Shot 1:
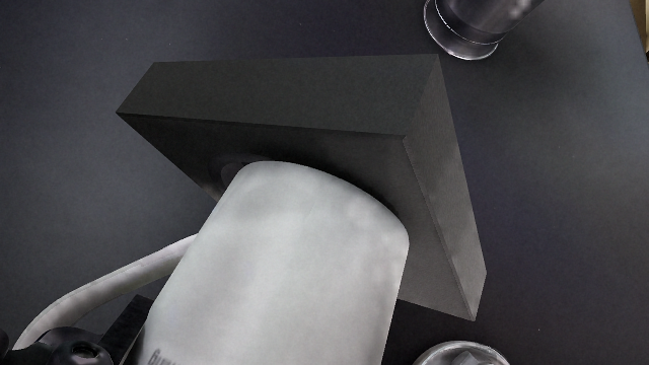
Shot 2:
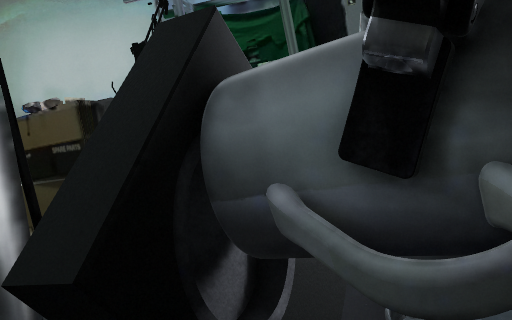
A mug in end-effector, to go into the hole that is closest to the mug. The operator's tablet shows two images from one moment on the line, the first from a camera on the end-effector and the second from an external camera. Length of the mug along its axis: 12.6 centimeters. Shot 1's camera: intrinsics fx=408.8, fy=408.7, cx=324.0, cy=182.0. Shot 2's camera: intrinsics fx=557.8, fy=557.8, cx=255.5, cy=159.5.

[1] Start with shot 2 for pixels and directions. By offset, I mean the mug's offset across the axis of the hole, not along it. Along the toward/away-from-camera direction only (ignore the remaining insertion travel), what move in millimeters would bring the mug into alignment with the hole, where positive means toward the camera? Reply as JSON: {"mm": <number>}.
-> {"mm": 4.3}

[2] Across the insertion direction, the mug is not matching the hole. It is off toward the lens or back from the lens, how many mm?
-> Back from the lens, 4.3 mm.

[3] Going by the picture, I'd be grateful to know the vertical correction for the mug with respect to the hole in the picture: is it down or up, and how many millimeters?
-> Down, 24.7 mm

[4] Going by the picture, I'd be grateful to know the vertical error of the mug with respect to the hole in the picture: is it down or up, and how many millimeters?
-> Up, 24.7 mm

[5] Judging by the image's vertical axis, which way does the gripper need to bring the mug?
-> Down
